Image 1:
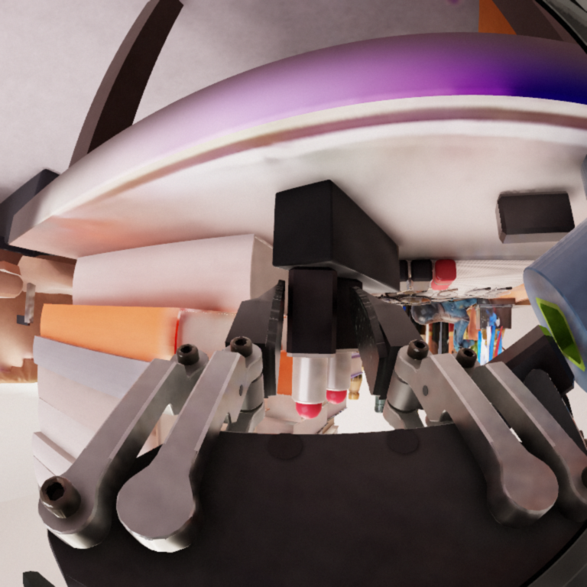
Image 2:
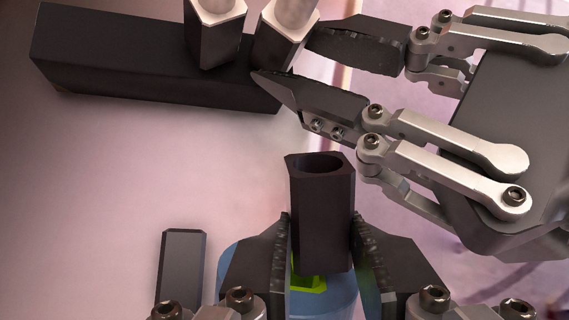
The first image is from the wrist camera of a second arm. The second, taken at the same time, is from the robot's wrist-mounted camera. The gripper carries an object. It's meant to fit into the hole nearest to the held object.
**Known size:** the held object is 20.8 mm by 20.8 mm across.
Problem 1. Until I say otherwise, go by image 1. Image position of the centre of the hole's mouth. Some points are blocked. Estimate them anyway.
(560,332)
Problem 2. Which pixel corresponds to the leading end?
(560,351)
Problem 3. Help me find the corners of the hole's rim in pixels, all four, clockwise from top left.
(537,301), (560,310), (582,367), (559,349)
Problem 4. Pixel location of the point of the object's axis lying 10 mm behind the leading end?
(537,368)
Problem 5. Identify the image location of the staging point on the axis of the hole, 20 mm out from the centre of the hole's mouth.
(516,363)
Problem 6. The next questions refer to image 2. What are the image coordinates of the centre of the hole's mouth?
(289,267)
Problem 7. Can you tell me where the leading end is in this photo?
(318,260)
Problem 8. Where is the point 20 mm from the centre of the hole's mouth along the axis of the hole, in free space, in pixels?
(296,219)
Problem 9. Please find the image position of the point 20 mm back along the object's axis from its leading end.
(318,213)
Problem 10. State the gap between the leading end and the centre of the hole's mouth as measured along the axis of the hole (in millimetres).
5.4
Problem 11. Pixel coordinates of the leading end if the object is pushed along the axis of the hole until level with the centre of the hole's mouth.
(316,272)
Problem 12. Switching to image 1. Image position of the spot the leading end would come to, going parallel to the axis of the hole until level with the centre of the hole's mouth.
(572,341)
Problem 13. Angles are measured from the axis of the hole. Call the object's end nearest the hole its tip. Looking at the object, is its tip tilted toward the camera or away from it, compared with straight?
toward
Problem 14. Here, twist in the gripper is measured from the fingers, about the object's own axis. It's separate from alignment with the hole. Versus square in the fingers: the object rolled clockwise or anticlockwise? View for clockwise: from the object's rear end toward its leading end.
Anticlockwise
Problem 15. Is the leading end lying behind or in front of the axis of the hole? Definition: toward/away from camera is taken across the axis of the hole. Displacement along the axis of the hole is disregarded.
In front
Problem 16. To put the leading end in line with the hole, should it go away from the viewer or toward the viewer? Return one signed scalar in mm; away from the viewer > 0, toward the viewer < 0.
8.8
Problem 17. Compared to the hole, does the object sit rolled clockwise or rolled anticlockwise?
Anticlockwise
